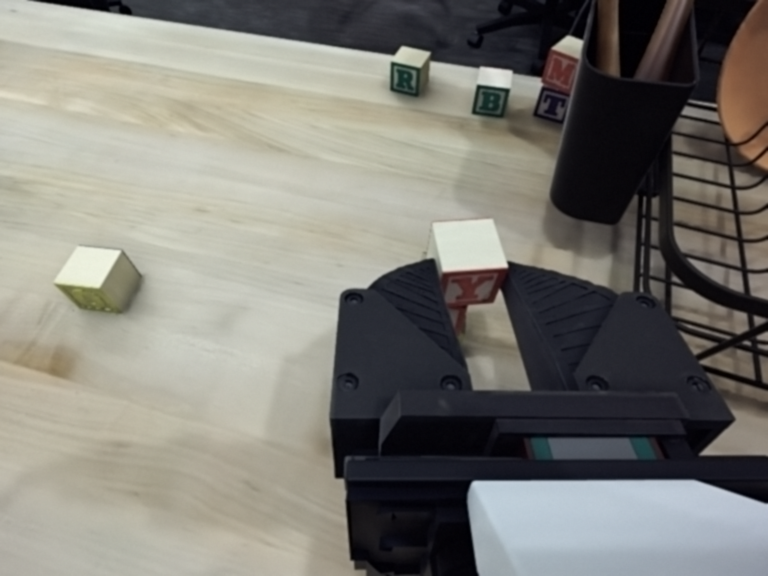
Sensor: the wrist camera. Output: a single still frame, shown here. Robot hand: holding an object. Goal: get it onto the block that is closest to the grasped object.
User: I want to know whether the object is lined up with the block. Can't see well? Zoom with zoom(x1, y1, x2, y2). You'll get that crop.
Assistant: zoom(380, 160, 570, 350)
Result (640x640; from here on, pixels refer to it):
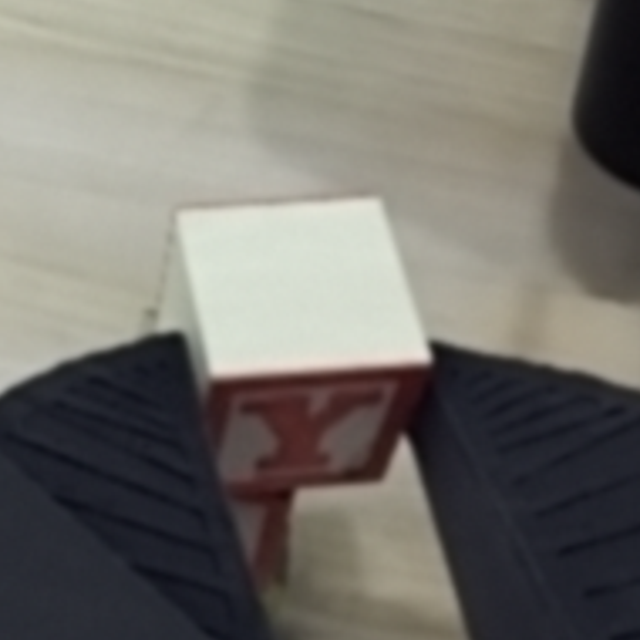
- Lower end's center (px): [264, 406]
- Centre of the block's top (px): [215, 400]
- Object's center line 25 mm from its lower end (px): [293, 301]
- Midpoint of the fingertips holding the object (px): [304, 323]
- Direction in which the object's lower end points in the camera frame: [-0.02, 0.56, 0.83]
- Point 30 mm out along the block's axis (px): [240, 272]
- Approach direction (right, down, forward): [0.00, 0.57, 0.82]
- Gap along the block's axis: 4.2 mm
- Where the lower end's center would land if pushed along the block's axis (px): [260, 421]
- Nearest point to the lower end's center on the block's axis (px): [218, 383]

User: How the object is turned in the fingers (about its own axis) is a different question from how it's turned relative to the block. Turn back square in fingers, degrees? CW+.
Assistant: +5.5°

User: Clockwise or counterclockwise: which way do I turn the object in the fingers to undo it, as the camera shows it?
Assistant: clockwise

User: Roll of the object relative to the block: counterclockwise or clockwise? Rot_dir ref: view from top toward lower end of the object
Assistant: Counterclockwise

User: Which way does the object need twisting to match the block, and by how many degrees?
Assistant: Clockwise, 21.1°

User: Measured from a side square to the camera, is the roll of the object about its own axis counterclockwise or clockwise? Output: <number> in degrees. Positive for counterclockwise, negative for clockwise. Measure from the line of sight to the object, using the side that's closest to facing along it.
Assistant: 24.0

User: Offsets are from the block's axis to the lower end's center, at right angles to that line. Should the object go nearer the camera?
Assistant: No

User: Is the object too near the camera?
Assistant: Yes
